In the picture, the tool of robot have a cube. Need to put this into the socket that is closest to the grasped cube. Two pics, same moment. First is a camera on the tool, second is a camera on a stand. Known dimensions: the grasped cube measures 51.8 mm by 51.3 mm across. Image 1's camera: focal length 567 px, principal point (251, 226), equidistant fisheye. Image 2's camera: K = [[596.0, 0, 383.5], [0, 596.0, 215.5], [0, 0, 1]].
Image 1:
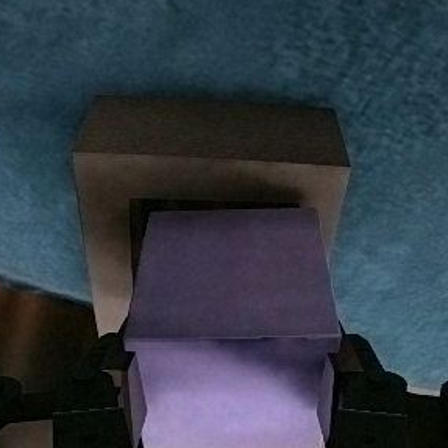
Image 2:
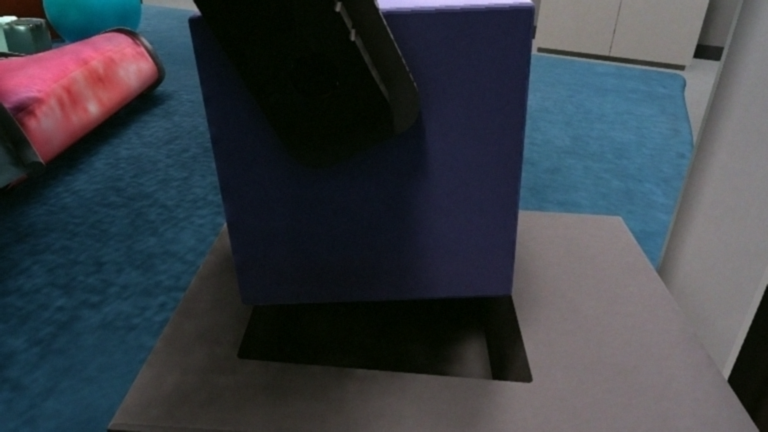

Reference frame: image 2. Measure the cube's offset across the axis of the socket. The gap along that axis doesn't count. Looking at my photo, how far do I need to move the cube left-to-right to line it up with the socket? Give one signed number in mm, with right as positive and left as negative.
+4 mm
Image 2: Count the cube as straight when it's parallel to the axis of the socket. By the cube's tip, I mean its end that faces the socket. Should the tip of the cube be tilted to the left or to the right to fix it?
The tip should be tilted to the left.
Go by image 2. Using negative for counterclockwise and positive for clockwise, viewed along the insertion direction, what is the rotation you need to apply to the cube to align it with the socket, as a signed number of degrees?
+4°
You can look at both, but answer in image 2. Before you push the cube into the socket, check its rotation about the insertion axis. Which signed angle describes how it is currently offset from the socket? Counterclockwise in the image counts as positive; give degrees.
+4°
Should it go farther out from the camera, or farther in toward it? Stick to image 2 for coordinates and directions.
Farther in toward the camera, 8 mm.
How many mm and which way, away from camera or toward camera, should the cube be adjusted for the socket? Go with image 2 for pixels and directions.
8 mm toward the camera.
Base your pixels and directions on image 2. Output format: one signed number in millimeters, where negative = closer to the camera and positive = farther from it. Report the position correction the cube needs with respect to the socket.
-8
